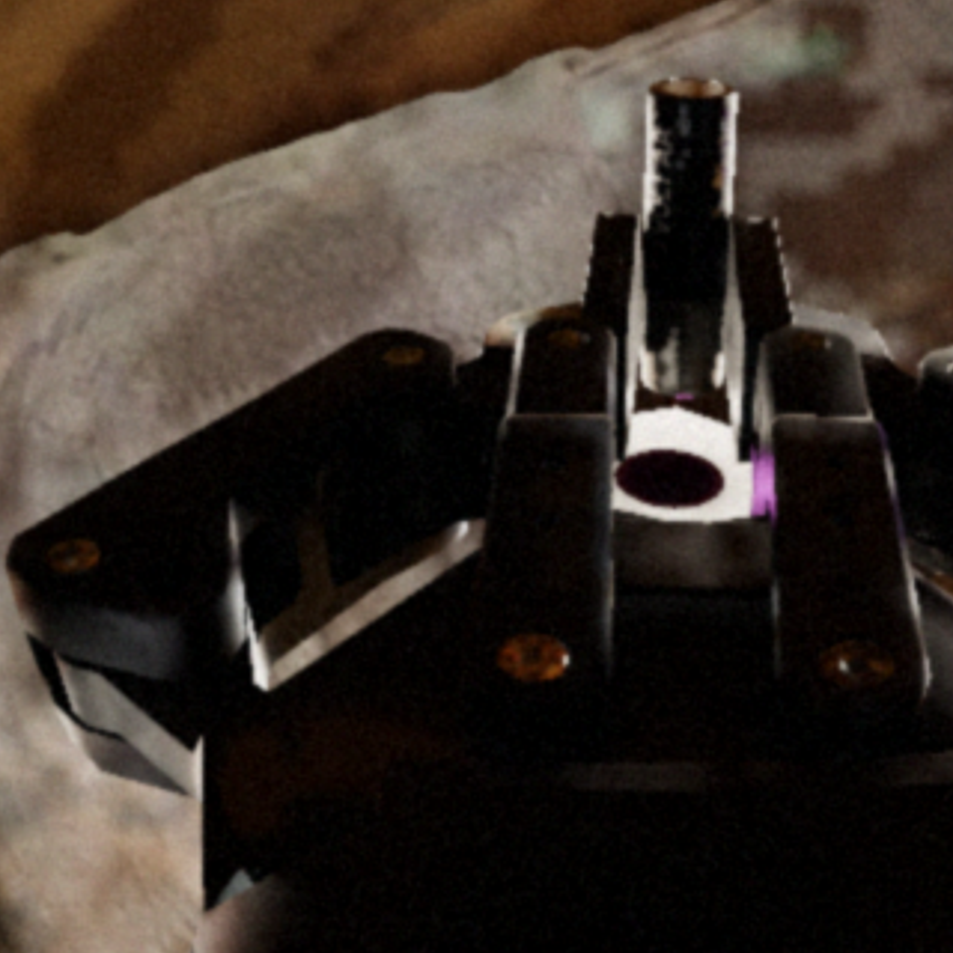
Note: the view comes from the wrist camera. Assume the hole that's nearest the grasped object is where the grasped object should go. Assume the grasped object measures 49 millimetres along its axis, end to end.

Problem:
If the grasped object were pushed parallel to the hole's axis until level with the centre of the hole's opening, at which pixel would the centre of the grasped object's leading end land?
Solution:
(672, 472)

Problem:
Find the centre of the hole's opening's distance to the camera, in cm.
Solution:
20.0 cm

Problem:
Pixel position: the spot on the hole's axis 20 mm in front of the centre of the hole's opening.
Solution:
(679, 370)

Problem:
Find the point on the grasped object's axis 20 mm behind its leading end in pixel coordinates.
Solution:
(689, 271)

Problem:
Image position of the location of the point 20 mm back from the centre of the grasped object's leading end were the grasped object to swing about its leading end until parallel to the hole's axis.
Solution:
(691, 270)

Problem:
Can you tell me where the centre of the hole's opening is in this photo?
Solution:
(669, 477)

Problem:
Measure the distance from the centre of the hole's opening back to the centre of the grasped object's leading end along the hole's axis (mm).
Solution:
16

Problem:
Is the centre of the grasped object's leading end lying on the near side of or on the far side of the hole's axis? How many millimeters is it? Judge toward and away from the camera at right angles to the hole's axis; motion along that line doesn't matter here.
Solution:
2 mm to the far side

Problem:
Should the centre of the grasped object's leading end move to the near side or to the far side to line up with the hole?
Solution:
near side

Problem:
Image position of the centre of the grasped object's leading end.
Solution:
(680, 385)

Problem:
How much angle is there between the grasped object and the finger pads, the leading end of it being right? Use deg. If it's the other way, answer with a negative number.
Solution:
-2
